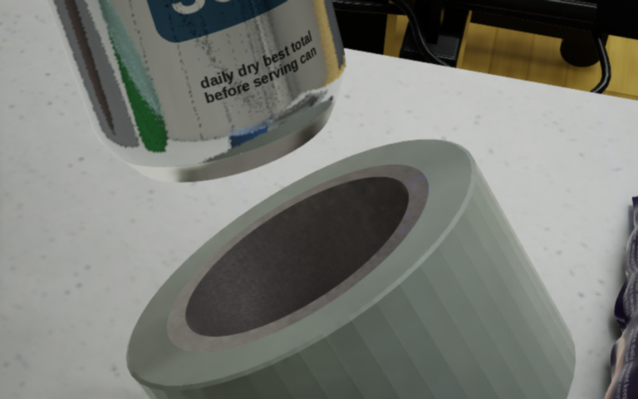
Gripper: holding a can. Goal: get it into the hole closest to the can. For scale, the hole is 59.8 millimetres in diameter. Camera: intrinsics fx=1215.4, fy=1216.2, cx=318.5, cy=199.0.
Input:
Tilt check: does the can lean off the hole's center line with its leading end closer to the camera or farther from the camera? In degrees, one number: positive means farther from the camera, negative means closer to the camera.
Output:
9

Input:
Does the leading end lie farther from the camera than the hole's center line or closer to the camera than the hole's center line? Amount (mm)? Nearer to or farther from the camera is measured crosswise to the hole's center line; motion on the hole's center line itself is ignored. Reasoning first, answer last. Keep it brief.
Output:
Leading end at (232, 132), hole at (295, 252)
Gap along the axis ≈ 32.9 mm
Pushed straight in, it lands at (306, 250)
Its miss has a component of 4.0 px closer to the camera
Scale that way ≈ 1.55 px/mm
Offset = 4.0 / 1.55 = 2.6 mm
Final answer: 2.6 mm closer

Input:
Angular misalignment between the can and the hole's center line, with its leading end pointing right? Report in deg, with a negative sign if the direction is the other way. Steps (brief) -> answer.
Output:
Leading end at (232, 132)
30 mm back along its center line: (193, 6)
If it were straight, that would be at (159, 17)
The difference has a component of 34.6 px right
At about 4.71 px/mm, that's 34.6 / 4.71 = 7.3 mm
Its tail end leans asin(7.3 / 30) = 14° that way, so its leading end points left
Final answer: -14
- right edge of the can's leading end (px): (330, 98)
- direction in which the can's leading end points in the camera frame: [0.24, 0.86, 0.45]
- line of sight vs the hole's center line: 69 deg
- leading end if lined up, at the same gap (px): (221, 136)
